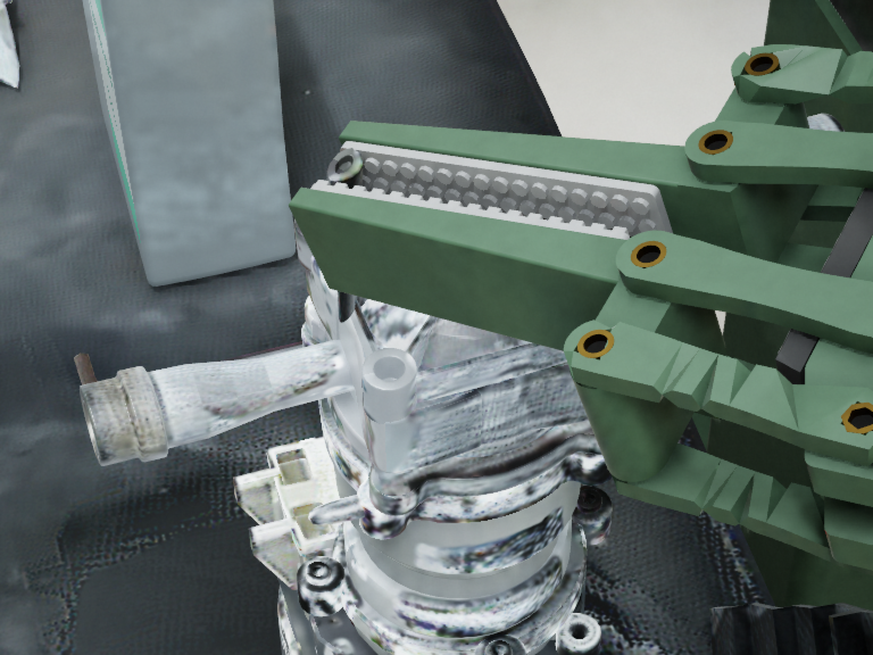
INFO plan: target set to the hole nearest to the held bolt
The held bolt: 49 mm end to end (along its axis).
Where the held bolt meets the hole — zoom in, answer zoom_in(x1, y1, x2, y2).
zoom_in(250, 240, 460, 450)
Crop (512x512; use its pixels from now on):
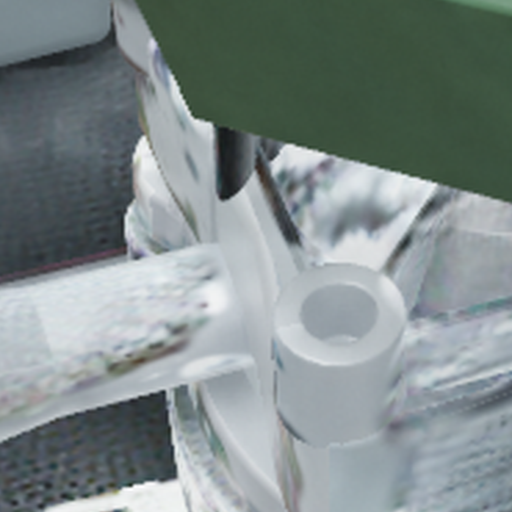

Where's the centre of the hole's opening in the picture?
(339,312)

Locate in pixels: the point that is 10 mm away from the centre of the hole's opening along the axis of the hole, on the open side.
(335,235)

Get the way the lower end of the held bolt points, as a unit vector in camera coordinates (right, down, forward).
[-0.03, 0.56, 0.82]

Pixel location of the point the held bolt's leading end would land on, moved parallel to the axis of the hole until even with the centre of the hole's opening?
(240,246)

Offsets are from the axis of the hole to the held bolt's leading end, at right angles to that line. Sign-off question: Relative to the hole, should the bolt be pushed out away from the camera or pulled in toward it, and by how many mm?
In toward the camera, 8.1 mm

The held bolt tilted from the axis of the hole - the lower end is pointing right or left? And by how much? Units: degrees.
left, 2 degrees

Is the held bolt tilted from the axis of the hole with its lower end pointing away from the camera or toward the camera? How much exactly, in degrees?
away, 7 degrees

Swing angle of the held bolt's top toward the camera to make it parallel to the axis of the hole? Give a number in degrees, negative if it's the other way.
-7
